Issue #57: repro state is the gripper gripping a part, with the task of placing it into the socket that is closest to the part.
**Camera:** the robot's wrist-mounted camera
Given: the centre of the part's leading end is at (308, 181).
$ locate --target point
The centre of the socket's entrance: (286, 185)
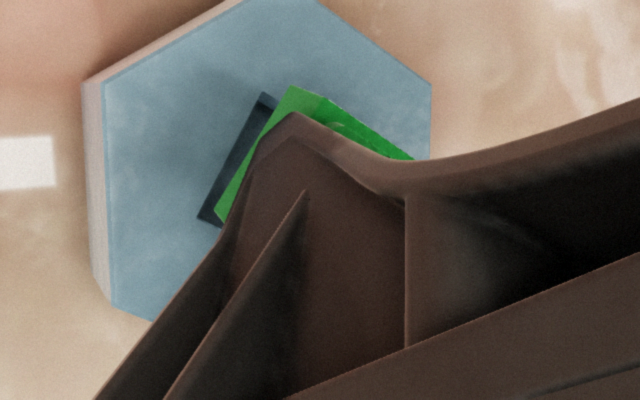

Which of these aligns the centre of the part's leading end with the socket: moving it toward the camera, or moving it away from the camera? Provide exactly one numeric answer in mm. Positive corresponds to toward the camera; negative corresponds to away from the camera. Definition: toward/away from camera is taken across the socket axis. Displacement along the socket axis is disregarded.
0.2
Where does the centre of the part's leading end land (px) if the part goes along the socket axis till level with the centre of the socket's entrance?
(290, 176)
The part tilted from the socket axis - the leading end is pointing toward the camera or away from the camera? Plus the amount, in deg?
1.6° away
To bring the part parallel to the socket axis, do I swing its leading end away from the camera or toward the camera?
toward
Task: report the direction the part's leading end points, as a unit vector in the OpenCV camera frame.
[-0.37, -0.28, 0.88]
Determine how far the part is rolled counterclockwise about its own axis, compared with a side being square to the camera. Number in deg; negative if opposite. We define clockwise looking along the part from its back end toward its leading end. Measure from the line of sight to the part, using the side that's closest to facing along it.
4.2
